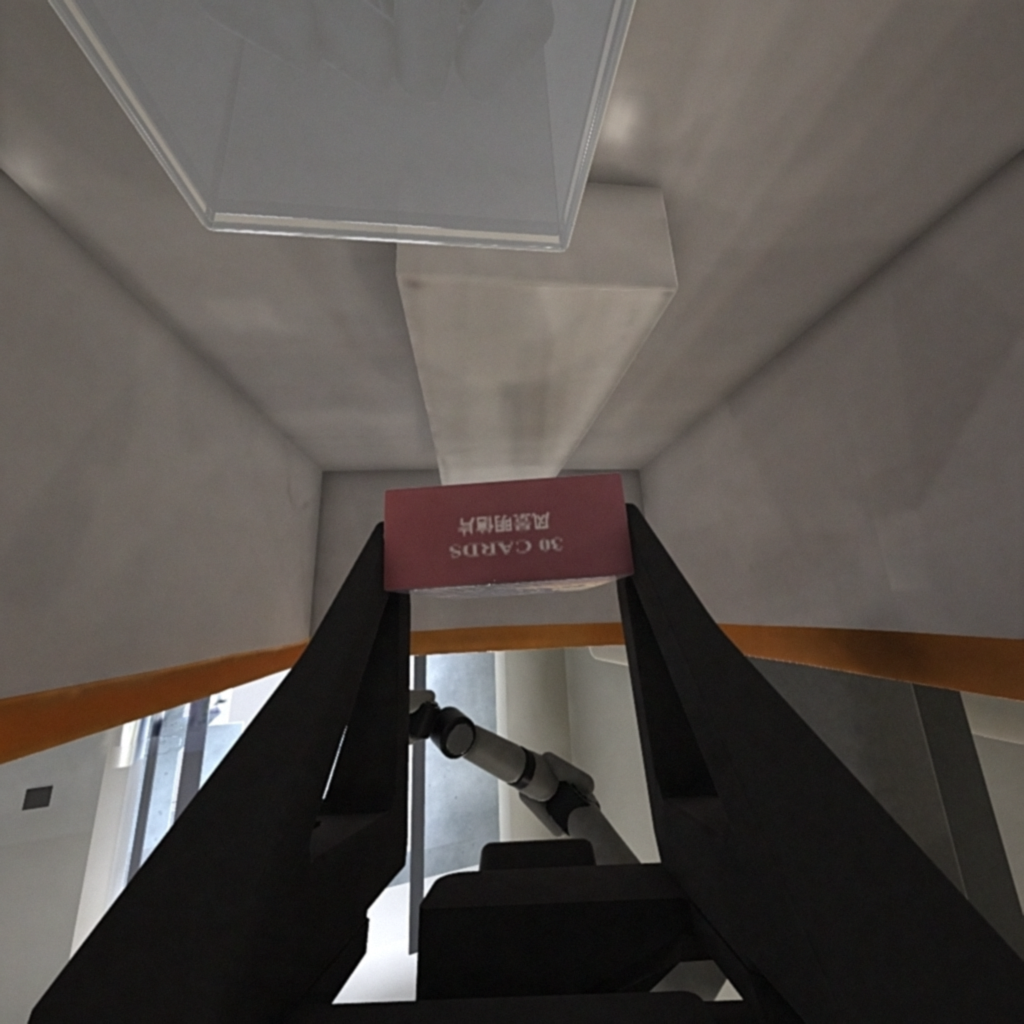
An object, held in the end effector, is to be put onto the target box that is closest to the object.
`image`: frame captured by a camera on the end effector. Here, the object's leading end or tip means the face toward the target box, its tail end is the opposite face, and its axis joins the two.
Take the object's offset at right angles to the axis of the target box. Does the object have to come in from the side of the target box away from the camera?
No
